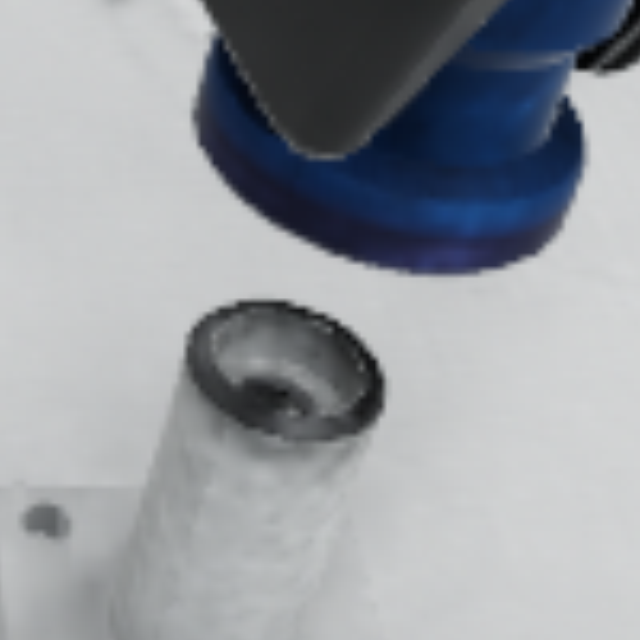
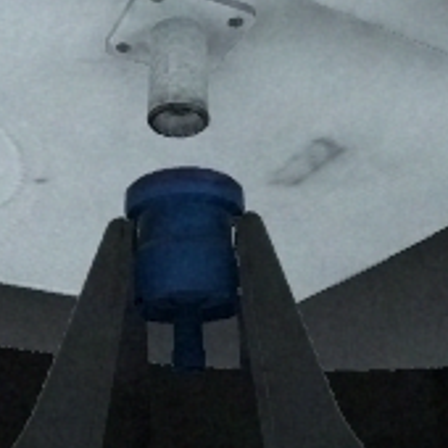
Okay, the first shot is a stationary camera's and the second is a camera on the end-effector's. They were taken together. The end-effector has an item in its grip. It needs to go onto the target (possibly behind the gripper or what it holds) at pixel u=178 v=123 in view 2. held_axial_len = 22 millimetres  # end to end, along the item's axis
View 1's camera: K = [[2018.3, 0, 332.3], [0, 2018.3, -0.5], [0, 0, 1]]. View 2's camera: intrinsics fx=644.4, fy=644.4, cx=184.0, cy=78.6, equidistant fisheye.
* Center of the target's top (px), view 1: [289, 360]
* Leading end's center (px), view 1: [378, 161]
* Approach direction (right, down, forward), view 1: [-0.26, 0.85, 0.45]
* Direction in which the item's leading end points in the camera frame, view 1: [-0.25, 0.85, 0.46]
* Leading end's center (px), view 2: [184, 192]
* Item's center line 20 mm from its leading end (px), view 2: [188, 354]
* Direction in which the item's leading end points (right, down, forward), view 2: [-0.02, -0.81, 0.59]
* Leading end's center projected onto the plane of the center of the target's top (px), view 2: [183, 116]
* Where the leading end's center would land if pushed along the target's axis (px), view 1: [301, 391]
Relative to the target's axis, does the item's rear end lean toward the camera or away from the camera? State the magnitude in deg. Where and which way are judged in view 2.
0 deg
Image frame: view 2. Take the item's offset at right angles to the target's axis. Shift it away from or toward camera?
Away
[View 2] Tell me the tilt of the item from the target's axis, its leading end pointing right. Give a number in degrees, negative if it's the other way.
-1
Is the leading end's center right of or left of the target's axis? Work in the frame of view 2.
Right
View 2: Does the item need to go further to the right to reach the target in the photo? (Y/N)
N
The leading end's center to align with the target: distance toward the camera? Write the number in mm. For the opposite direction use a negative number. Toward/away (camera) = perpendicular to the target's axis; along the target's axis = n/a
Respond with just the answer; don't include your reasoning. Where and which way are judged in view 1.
-1.6
